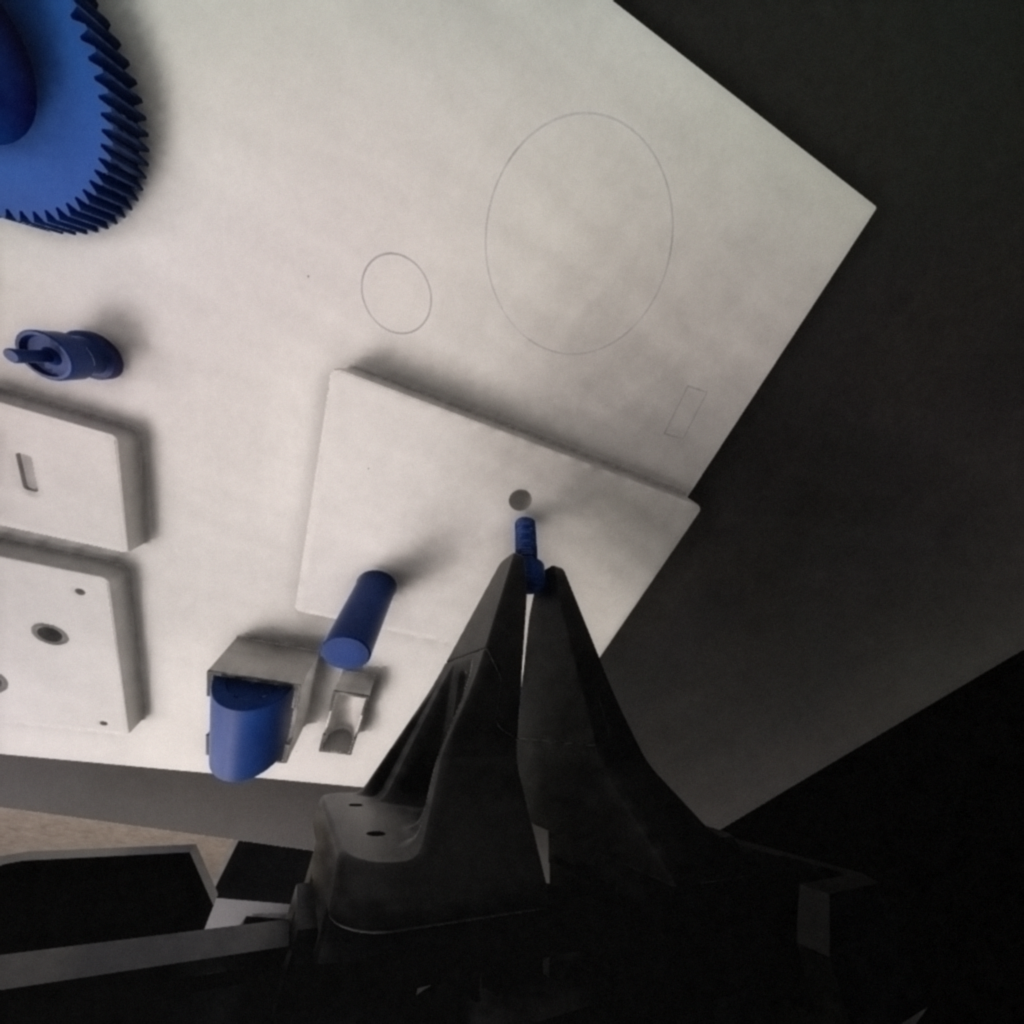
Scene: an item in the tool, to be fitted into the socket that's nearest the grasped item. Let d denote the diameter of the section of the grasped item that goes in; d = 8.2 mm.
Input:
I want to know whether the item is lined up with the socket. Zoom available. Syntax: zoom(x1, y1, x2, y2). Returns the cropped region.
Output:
zoom(440, 460, 590, 610)
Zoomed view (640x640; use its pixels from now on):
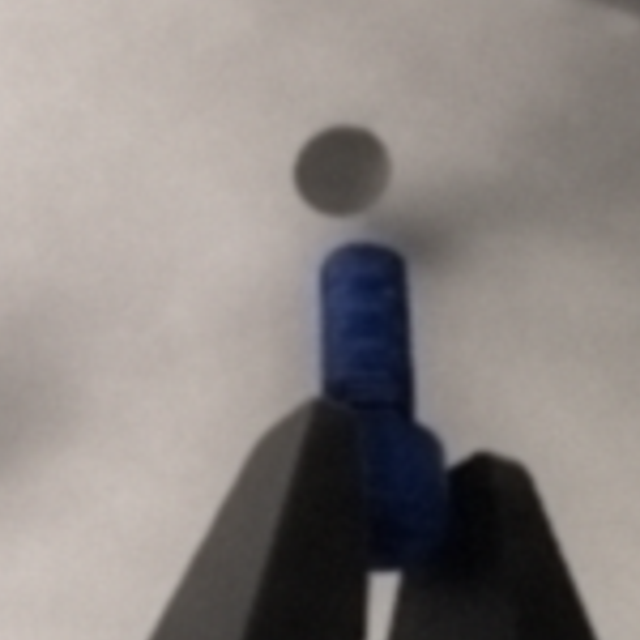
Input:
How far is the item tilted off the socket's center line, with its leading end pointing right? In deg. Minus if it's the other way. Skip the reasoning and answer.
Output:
10
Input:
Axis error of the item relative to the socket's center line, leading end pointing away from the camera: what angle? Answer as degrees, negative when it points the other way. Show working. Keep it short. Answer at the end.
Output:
Leading end at (362, 267)
20 mm back along its center line: (369, 448)
If it were straight, that would be at (393, 381)
The difference has a component of 70.0 px farther from the camera
At about 10.04 px/mm, that's 70.0 / 10.04 = 7.0 mm
Its rear end leans asin(7.0 / 20) = 20° that way, so its leading end points closer to the camera
Final answer: -20
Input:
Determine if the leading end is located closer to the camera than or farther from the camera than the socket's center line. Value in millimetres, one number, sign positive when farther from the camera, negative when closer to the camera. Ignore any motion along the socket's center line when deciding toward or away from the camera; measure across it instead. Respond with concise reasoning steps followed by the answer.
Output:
Leading end at (362, 267), socket at (343, 172)
Gap along the axis ≈ 2.6 mm
Pushed straight in, it lands at (359, 254)
Its miss has a component of 83.3 px farther from the camera
Scale that way ≈ 9.48 px/mm
Offset = 83.3 / 9.48 = 8.8 mm
Final answer: 8.8
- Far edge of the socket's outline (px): (355, 214)
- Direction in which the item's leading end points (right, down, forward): [0.00, -0.74, 0.67]
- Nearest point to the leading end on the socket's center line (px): (347, 184)
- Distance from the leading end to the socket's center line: 8.8 mm
